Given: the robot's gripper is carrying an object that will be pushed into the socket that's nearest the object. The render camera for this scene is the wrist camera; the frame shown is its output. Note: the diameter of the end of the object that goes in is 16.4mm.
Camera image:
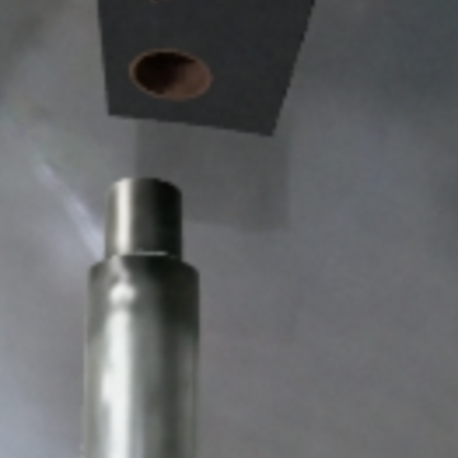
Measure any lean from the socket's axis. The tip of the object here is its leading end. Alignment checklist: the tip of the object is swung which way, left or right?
left
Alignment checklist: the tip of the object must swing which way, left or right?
right
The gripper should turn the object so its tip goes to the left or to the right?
So the tip goes to the right.
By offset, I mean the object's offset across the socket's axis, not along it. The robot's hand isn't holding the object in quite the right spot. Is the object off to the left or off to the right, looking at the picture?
It's off to the left.
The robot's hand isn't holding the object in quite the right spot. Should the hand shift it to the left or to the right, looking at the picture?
It should shift it to the right.
